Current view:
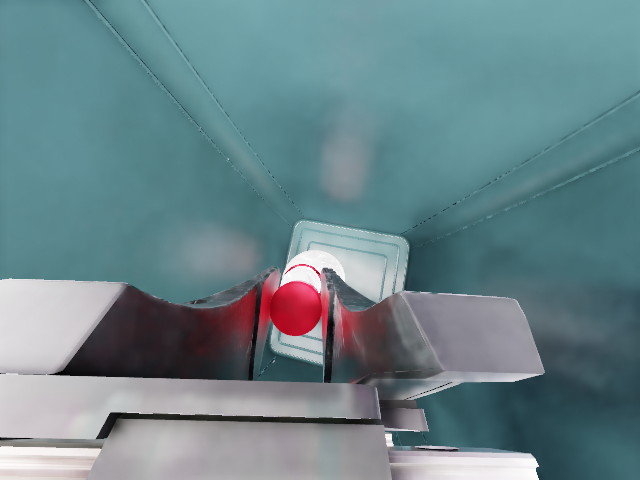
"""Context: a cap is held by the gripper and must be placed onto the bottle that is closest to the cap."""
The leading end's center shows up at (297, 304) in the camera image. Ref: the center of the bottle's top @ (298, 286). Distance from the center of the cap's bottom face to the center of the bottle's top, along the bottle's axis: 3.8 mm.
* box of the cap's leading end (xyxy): [273, 280, 322, 330]

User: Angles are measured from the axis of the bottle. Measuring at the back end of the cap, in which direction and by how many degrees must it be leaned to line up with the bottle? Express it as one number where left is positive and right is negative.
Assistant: +7°

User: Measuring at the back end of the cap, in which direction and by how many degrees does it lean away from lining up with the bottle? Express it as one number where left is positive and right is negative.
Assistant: -7°
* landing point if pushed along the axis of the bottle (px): (299, 303)
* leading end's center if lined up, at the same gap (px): (296, 287)
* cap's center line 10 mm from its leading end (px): (296, 307)

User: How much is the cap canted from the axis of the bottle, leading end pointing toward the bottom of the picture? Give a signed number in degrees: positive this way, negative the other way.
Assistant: 1
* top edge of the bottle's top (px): (298, 268)

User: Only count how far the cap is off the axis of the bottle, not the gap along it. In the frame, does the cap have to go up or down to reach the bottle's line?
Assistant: It has to go up in the frame.

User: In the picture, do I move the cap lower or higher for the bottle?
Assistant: Move it higher in the picture.
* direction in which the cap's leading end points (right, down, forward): [-0.01, 0.17, 0.99]
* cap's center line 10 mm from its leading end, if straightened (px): (294, 307)
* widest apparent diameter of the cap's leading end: 51 px
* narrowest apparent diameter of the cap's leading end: 49 px

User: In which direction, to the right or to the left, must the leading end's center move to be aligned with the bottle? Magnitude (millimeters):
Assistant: left, 1 mm
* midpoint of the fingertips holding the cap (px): (300, 262)
